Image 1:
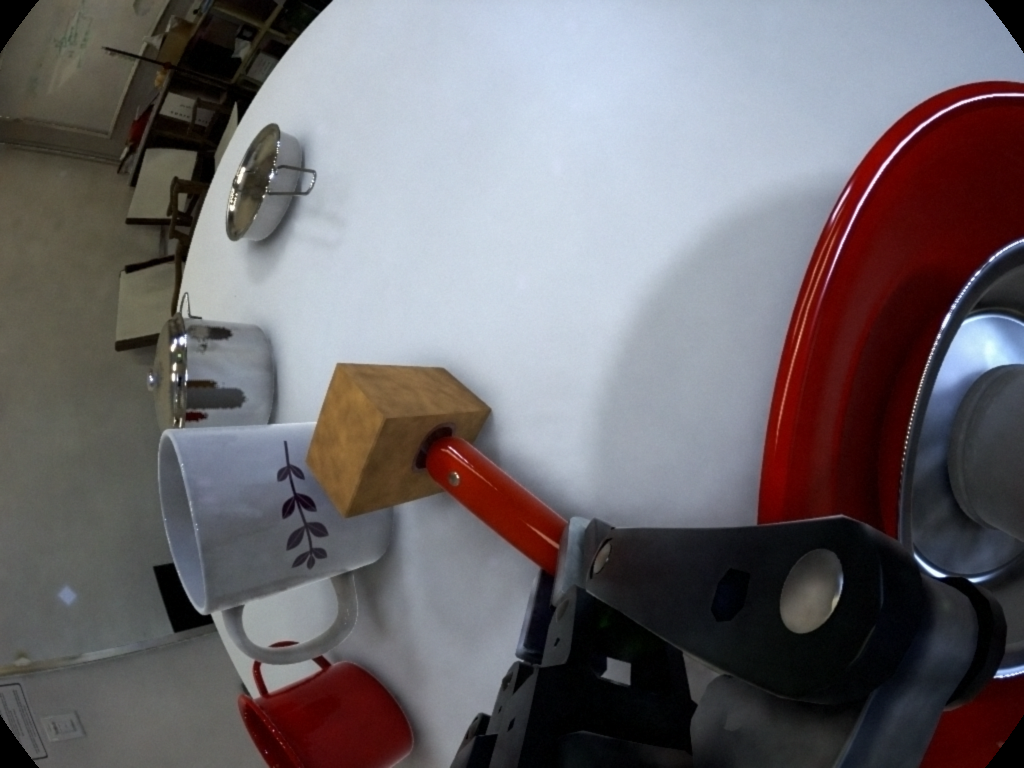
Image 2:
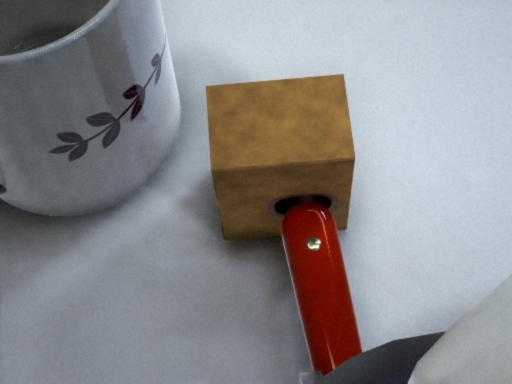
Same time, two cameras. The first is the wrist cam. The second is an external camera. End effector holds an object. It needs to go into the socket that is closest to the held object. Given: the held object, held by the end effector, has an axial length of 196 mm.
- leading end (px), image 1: (434, 448)
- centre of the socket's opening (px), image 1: (434, 448)
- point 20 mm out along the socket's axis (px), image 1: (471, 485)
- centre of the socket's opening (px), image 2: (302, 205)
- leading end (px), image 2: (303, 205)
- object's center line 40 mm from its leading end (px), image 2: (328, 320)
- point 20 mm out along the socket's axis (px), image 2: (309, 262)
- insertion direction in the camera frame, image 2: [-0.08, -0.90, 0.44]
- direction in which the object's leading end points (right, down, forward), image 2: [-0.17, -0.88, 0.45]
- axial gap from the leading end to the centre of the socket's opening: 0.1 mm
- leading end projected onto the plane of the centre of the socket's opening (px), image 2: (303, 205)
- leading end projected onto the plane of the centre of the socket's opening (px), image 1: (434, 448)
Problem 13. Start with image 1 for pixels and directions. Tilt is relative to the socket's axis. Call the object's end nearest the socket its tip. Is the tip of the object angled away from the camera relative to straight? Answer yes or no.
yes
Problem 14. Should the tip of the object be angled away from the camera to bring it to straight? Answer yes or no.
no
